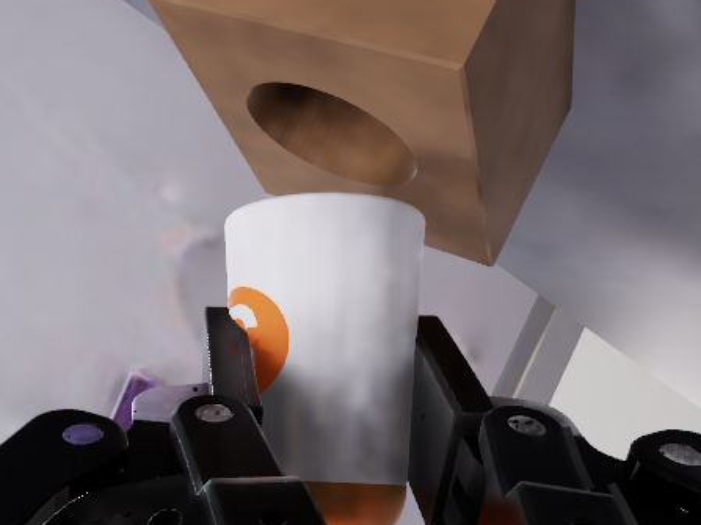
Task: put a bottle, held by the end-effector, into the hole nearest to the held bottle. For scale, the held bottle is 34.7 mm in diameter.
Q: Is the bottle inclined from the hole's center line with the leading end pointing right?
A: no
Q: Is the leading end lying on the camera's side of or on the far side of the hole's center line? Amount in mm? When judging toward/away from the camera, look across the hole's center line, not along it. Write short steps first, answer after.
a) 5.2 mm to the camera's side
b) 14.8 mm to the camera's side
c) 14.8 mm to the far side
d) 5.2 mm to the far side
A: Leading end at (323, 221), hole at (329, 136)
Gap along the axis ≈ 20.3 mm
Pushed straight in, it lands at (373, 122)
Its miss has a component of 31.9 px towards the camera
Scale that way ≈ 2.16 px/mm
Offset = 31.9 / 2.16 = 14.8 mm
Answer: b
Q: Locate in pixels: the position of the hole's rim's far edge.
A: (316, 166)
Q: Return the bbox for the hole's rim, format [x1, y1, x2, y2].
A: [246, 82, 416, 185]
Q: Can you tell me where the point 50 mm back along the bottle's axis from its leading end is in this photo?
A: (318, 505)
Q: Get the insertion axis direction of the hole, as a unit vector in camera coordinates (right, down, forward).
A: [0.45, -0.89, 0.07]
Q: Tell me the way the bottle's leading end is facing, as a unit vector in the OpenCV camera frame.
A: [0.04, -0.99, 0.12]
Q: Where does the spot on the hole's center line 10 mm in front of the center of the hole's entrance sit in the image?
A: (306, 181)
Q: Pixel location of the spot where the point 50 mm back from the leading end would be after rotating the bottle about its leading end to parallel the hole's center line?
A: (196, 473)
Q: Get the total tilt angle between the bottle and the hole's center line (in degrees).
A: 25°
